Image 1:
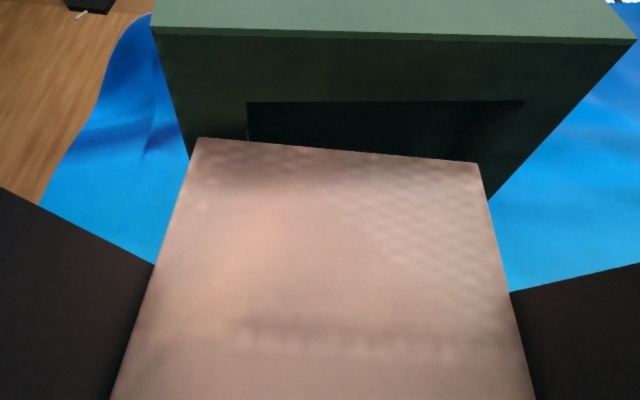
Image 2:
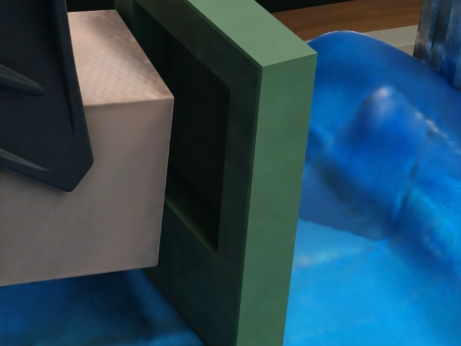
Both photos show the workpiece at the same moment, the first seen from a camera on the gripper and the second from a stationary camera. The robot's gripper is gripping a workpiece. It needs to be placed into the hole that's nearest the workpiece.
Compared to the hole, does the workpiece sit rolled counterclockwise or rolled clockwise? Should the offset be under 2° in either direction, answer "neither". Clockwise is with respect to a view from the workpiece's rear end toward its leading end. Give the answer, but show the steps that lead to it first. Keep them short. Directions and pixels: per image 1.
Across its leading end, its midline runs from (217,215) to (431,234)
Matched to the hole, that would run from (217,213) to (430,235)
So it's rolled about 1° counterclockwise
So: neither
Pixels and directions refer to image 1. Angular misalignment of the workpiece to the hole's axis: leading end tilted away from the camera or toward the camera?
away
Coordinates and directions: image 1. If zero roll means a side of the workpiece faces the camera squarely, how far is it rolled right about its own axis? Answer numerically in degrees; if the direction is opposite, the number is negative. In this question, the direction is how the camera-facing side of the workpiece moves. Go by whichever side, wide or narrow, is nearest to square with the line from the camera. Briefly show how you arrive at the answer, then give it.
Across its leading end, its midline runs from (217,215) to (431,234)
Square to the camera, that would run from (218,218) to (433,230)
So it's rolled about 4° right
So: 4
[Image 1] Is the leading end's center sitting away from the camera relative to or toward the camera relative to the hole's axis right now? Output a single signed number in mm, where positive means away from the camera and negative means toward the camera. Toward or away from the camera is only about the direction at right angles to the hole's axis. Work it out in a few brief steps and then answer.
Image 1: leading end at (325,224), hole at (362,185)
Image 2: leading end at (136,135), hole at (174,127)
Let g be the gap along the axis, d the offset away from image 1's camera, and s the offset to the right in image 1
s ≈ -11.5 mm
In image 1 it looks 8.2 mm out along the axis: 0.85 g + 0.53 d + 0.03 s = 8.2
In image 2 it looks -0.7 mm across the axis (down is positive): 0.92 d + 0.39 s = -0.7
Solving: g = 7.5 mm, d = 4.1 mm
So: 4.1
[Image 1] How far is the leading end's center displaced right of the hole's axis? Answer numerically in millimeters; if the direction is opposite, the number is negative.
-11.5
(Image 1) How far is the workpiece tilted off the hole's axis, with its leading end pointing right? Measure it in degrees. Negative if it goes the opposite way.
9
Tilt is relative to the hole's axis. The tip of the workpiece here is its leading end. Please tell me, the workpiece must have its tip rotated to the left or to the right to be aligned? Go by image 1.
To the left.
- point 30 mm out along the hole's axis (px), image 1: (385,295)
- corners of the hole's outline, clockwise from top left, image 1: (243,101), (526,100), (426,231), (255,241)
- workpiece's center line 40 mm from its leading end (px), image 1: (316,389)
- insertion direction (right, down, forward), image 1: [-0.12, -0.85, 0.51]
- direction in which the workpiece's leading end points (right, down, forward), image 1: [0.06, -0.81, 0.58]
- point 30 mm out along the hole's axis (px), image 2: (86,151)
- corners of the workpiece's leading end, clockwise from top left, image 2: (116,7), (175,97), (157,267), (104,168)
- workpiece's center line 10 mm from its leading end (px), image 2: (105,138)
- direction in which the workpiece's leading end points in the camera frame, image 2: [0.93, -0.10, 0.36]
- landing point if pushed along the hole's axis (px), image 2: (158,130)
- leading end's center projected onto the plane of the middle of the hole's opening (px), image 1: (322,200)
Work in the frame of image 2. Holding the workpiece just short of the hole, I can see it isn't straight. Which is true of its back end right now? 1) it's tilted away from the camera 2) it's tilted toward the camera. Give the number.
1
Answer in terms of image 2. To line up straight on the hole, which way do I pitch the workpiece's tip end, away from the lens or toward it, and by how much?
Away from the lens, 6°
